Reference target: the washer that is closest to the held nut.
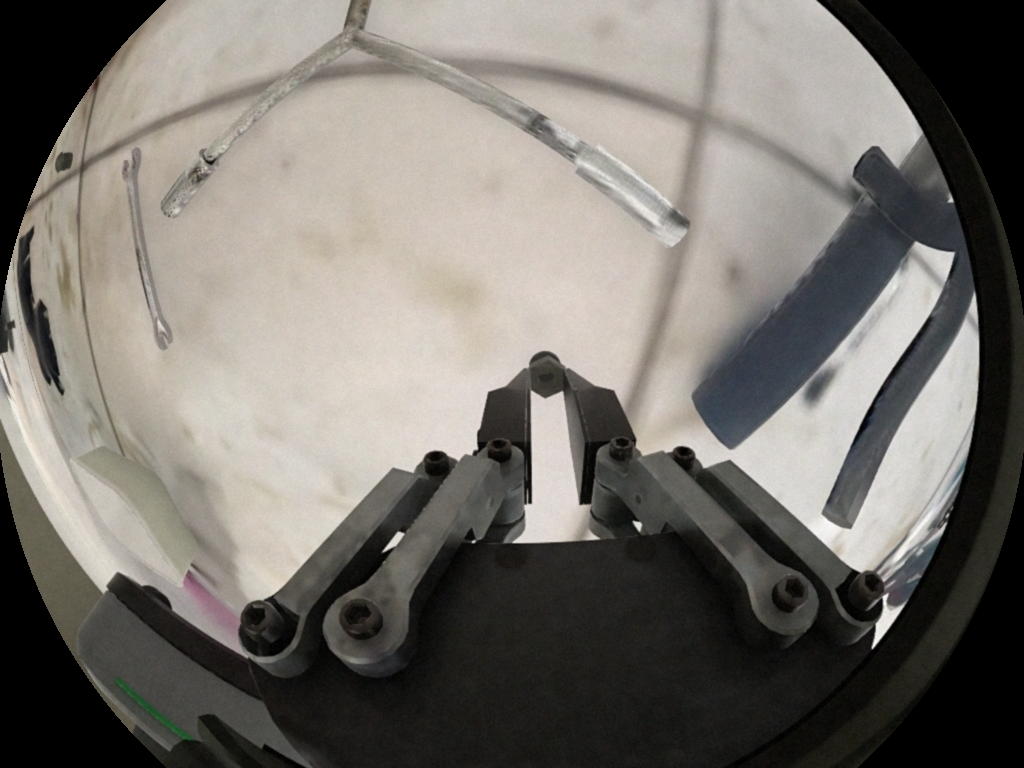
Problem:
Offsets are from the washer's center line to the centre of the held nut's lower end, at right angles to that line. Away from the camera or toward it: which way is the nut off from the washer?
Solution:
away
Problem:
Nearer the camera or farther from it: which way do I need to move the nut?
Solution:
Nearer the camera.
